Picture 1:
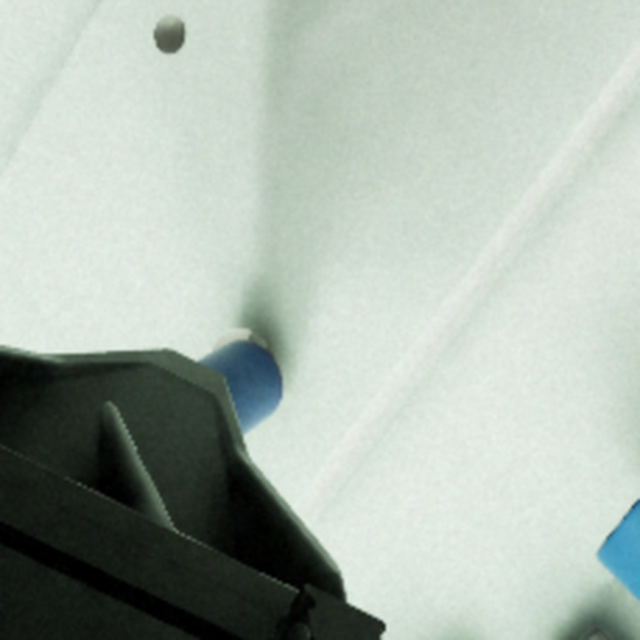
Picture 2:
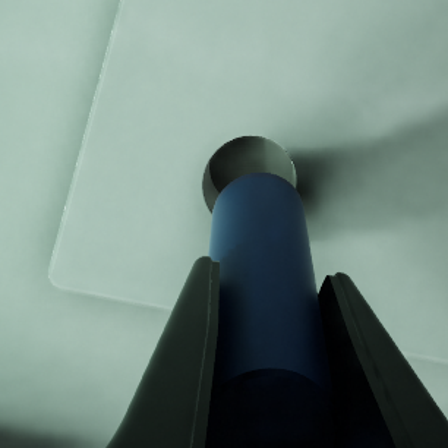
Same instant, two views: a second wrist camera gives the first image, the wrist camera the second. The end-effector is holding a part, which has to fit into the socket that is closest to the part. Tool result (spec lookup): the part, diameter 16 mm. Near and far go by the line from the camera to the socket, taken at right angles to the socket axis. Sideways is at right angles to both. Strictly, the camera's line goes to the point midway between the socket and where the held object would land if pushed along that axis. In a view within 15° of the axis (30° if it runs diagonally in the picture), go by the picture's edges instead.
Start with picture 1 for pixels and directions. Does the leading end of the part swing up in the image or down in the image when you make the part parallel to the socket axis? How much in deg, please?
6 degrees down
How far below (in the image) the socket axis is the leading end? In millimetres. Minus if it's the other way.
1.9
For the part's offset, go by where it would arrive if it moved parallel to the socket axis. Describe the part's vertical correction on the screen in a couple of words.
Move it up
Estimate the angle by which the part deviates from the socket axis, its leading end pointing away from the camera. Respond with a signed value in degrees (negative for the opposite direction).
8
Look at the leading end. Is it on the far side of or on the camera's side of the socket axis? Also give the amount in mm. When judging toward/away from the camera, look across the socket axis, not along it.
4.0 mm to the camera's side
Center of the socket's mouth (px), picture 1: (243, 371)
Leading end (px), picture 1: (247, 380)
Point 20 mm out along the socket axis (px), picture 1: (185, 390)
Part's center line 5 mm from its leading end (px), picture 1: (236, 387)
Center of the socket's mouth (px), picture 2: (249, 183)
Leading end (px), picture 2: (258, 215)
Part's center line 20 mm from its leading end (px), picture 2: (260, 281)
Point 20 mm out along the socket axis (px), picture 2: (246, 219)
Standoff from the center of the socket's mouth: 5.2 mm
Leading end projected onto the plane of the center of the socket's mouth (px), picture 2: (258, 206)
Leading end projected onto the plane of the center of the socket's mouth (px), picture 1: (261, 375)
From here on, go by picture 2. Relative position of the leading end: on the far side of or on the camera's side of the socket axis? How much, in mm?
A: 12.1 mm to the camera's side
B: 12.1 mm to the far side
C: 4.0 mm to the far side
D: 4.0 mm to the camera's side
C
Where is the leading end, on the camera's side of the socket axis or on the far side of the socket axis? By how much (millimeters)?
4.0 mm to the far side
